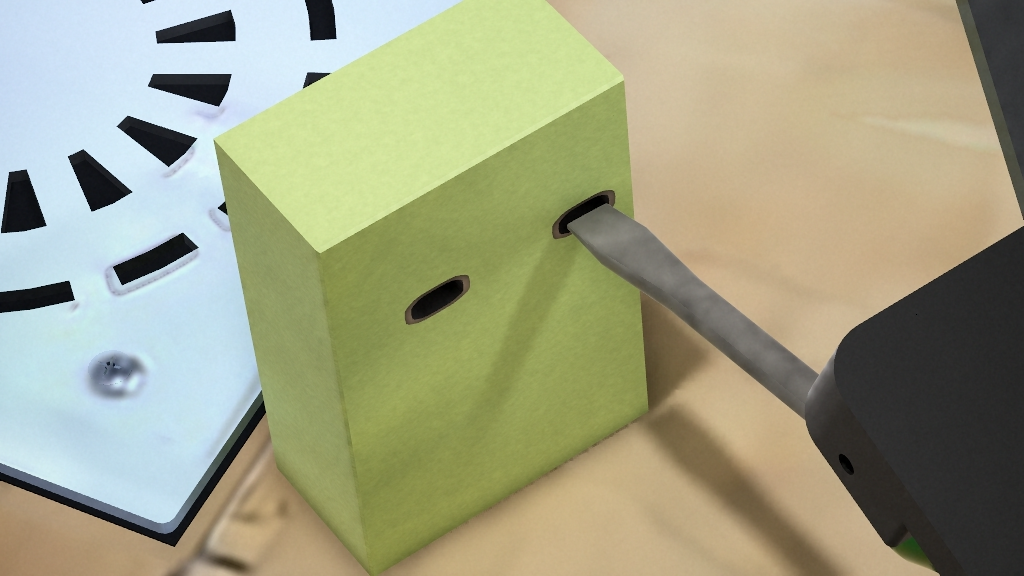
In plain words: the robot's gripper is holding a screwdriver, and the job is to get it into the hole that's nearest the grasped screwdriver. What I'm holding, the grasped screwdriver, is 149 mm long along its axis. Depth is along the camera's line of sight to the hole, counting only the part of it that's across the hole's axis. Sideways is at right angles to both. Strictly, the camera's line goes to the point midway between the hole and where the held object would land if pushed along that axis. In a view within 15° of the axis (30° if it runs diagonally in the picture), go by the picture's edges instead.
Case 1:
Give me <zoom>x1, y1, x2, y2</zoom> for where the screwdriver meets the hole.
<zoom>490, 150, 750, 410</zoom>
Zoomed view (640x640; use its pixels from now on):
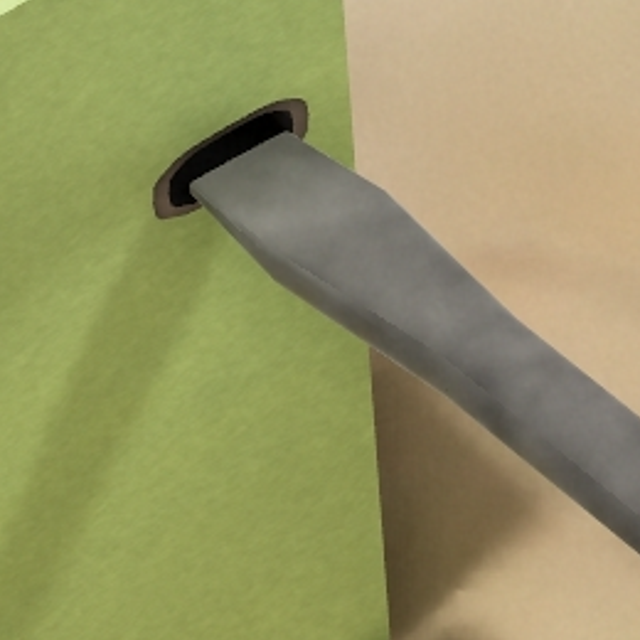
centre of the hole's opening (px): (231, 157)
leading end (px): (238, 162)
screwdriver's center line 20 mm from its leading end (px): (428, 313)
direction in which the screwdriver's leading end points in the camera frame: [-0.53, -0.45, 0.71]
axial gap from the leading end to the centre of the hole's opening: 2.3 mm
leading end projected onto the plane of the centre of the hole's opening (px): (216, 139)
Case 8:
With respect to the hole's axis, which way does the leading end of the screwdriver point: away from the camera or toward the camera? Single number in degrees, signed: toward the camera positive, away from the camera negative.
-12
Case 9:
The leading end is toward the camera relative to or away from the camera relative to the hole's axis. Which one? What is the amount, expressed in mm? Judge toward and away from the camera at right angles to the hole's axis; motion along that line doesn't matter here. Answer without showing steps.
toward, 2.5 mm
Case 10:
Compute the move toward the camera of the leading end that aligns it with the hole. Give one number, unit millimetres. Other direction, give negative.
-2.5
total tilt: 13°
